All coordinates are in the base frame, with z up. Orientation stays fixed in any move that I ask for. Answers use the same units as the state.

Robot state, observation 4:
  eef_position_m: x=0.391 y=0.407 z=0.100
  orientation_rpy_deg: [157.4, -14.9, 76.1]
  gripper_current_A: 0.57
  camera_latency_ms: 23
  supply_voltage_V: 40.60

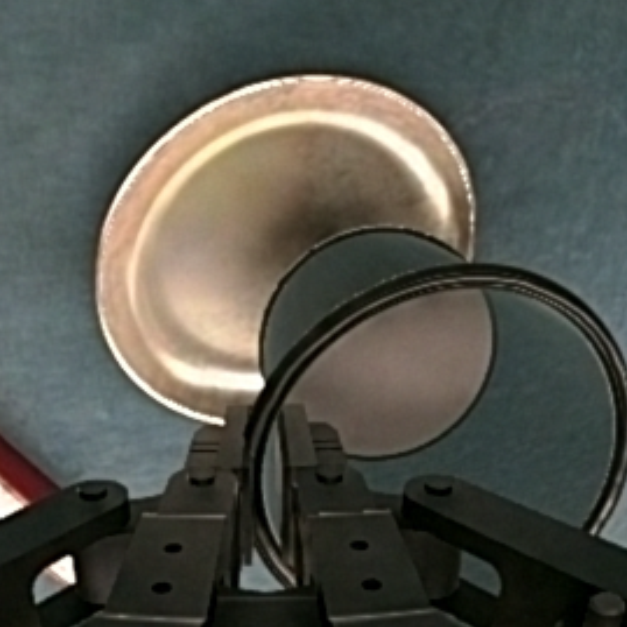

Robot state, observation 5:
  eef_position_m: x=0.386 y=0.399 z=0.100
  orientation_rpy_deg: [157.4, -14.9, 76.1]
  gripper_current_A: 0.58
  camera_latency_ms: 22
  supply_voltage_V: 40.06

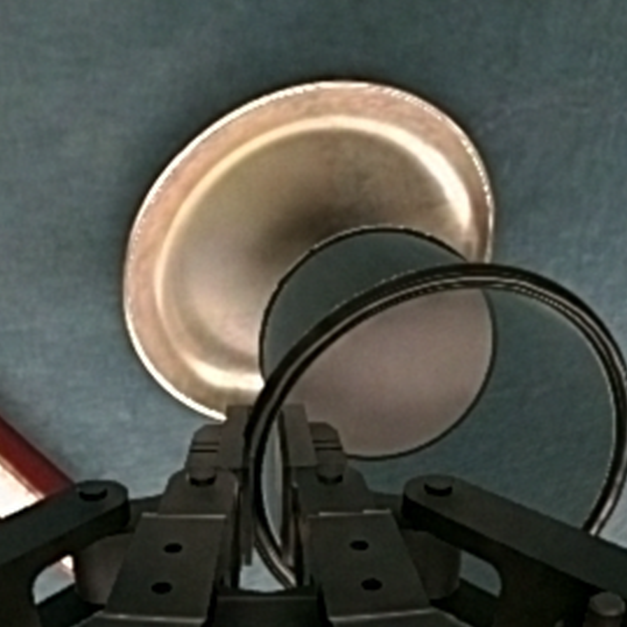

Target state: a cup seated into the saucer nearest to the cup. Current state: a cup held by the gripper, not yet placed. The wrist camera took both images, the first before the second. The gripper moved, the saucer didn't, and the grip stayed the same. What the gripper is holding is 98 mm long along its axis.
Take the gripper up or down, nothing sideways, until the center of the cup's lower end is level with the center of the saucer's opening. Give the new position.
x=0.386 y=0.399 z=0.078

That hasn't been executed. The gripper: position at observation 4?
x=0.391 y=0.407 z=0.100
